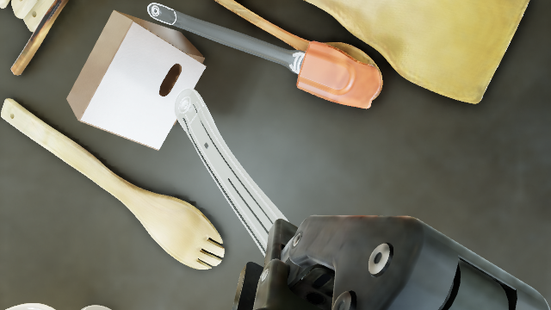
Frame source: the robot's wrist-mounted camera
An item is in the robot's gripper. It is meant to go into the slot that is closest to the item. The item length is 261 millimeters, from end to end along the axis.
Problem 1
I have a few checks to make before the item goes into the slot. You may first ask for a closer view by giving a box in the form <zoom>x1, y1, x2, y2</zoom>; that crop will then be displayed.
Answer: <zoom>150, 40, 270, 160</zoom>
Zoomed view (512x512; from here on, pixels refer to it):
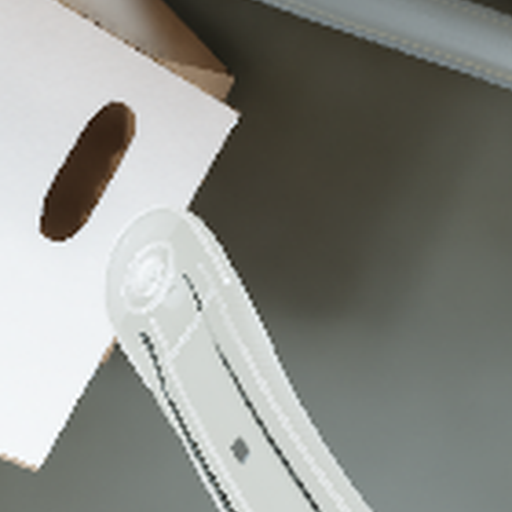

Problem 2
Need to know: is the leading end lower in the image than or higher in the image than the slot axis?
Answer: Lower

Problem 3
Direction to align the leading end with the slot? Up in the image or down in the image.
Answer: Up

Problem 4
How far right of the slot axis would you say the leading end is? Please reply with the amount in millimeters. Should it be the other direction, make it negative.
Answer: 3.5

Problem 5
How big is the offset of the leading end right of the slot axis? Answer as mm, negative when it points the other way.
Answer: 3.5

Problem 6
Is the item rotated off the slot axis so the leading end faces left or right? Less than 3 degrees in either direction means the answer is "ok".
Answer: Right

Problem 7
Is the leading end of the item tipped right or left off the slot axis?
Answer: Right

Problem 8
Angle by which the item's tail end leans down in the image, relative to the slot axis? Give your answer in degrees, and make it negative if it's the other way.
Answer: 10.3
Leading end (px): (129, 234)
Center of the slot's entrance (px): (86, 172)
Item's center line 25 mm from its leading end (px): (179, 312)
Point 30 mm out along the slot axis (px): (159, 226)
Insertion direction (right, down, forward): [-0.57, -0.42, 0.71]
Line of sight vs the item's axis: 33.7 degrees
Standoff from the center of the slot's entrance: 6.3 mm
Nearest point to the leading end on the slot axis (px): (101, 182)
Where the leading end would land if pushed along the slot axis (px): (115, 223)
